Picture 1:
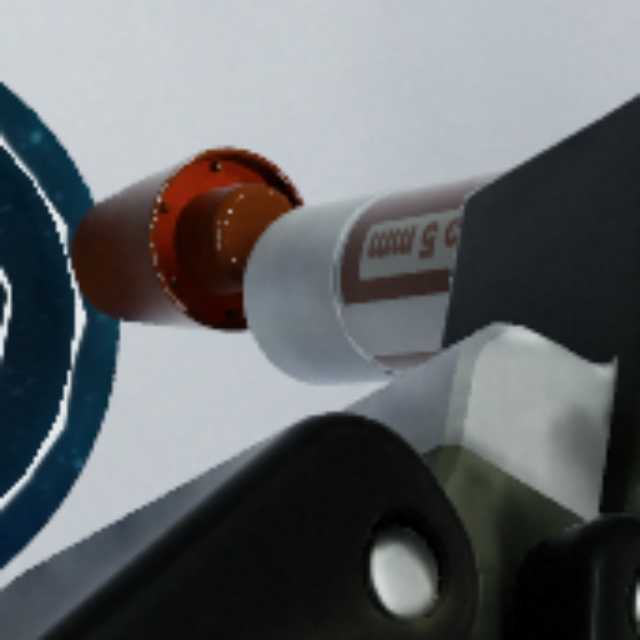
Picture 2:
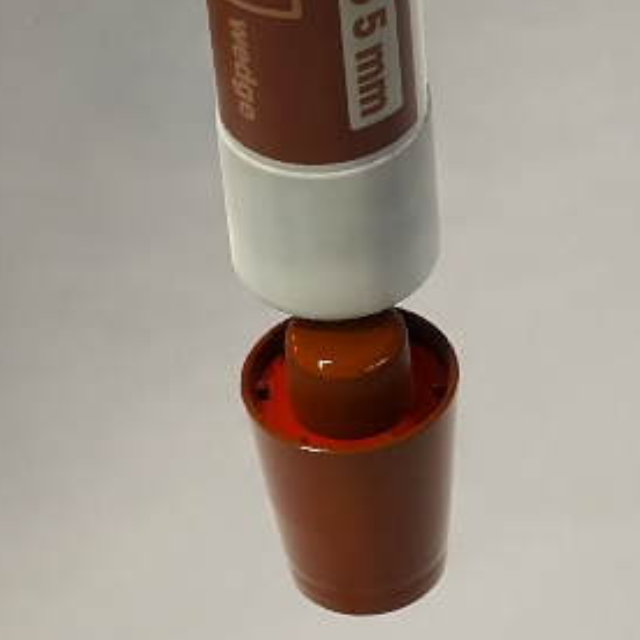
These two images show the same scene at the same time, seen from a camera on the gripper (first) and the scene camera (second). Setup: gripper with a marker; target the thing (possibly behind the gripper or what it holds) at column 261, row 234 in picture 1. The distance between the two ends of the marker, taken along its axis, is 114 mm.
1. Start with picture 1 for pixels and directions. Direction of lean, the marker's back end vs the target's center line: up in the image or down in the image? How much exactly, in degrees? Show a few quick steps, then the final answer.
Leading end at (320, 295)
10 mm back along its center line: (375, 287)
If it were straight, that would be at (377, 287)
The difference has a component of 0.3 px up in the image
At about 10.4 px/mm, that's 0.3 / 10.4 = 0.0 mm
Its back end leans asin(0.0 / 10) = 0° that way
So: 0°

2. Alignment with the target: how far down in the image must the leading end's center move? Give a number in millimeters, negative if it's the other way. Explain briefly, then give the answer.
Leading end at (320, 295), target at (261, 234)
Gap along the axis ≈ 1.4 mm
Pushed straight on, it lands at (312, 296)
Its miss has a component of 69.2 px down in the image
Scale that way ≈ 9.98 px/mm
Offset = 69.2 / 9.98 = 6.9 mm
So: -6.9

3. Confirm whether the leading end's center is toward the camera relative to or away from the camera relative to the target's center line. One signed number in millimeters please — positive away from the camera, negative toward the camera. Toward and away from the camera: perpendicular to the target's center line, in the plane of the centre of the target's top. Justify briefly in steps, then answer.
Picture 1: leading end at (320, 295), target at (261, 234)
Picture 2: leading end at (336, 249), target at (344, 328)
Let g be the gap along the axis, d the offset away from picture 1's camera, and s the offset downward in picture 1
s ≈ 6.9 mm
In picture 1 it looks 4.7 mm out along the axis: 0.53 g + 0.85 d - 0.03 s = 4.7
In picture 2 it looks 0.1 mm across the axis (right is positive): -0.81 d + 0.58 s = 0.1
Solving: g = 1.5 mm, d = 4.8 mm
So: 4.8
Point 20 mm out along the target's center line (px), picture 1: (376, 213)
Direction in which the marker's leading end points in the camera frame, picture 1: [-0.63, 0.14, 0.77]
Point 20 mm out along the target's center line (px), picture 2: (325, 148)
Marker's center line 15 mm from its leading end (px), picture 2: (324, 117)
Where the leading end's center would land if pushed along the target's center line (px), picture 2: (338, 261)
